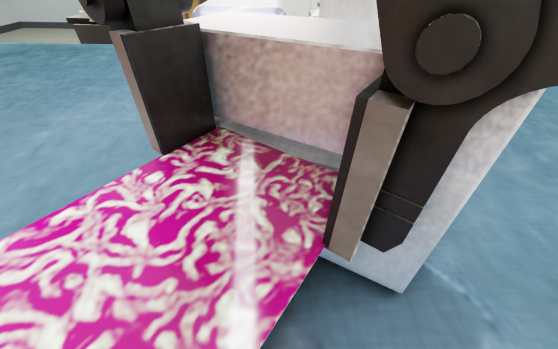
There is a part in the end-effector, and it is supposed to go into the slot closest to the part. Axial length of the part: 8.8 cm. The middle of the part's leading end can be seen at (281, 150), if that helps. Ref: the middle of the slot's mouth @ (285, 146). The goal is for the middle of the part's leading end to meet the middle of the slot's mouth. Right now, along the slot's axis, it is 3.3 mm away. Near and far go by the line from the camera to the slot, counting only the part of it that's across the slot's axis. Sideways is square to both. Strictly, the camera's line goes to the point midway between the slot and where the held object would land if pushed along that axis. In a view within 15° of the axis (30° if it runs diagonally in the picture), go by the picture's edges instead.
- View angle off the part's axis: 47°
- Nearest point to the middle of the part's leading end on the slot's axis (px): (281, 151)
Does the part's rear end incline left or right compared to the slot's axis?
Left
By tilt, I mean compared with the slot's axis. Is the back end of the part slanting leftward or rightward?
It slants leftward.
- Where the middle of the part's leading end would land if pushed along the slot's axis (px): (285, 145)
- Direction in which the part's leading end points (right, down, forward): [0.57, -0.52, 0.63]
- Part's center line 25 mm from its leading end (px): (227, 193)
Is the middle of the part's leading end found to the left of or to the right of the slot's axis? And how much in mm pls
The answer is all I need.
0.1 mm left
